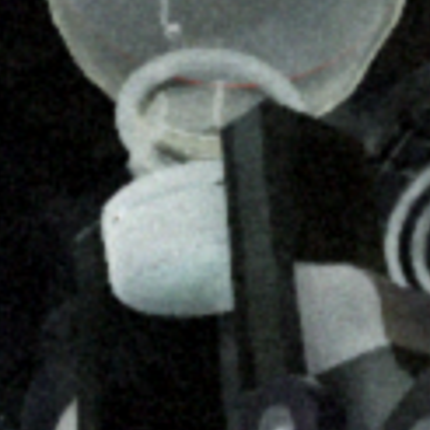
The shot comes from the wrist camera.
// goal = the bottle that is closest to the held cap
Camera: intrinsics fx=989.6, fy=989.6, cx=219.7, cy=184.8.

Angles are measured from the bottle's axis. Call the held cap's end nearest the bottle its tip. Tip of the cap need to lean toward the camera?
No
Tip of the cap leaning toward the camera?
Yes
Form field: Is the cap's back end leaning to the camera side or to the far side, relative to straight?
The back end leans 13° to the far side.
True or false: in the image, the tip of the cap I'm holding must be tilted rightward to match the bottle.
True
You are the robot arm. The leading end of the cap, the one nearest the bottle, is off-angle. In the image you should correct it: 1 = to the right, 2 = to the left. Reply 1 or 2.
1
